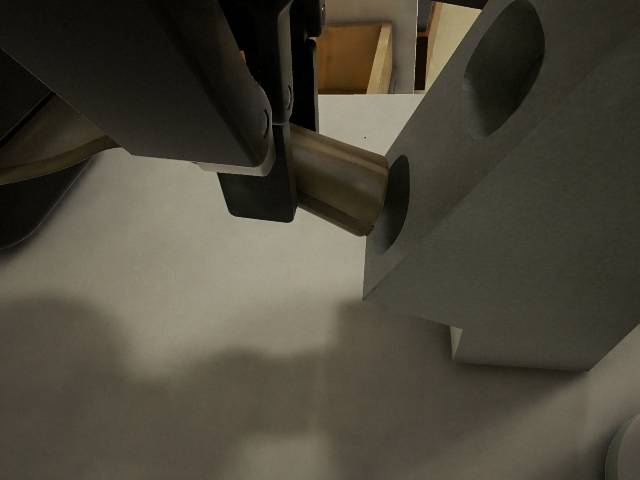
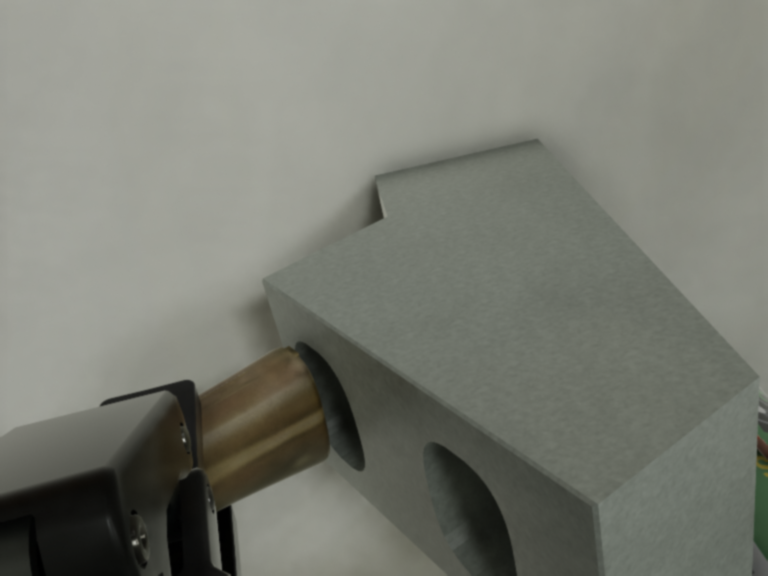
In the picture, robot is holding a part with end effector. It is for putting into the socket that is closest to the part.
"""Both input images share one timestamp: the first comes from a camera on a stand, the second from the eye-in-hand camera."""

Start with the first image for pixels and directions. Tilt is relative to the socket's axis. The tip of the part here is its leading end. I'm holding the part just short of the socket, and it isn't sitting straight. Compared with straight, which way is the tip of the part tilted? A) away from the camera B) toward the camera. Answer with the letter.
B
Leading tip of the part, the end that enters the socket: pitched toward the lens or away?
Toward the lens
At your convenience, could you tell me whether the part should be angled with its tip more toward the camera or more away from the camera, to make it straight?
Away
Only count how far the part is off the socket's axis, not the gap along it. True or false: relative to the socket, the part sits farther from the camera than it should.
True
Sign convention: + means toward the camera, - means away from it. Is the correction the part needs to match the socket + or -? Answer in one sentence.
The correction is +.
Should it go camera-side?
Yes.
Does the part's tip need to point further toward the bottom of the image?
No
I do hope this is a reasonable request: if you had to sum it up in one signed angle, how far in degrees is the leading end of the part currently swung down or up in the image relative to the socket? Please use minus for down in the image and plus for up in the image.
-4°
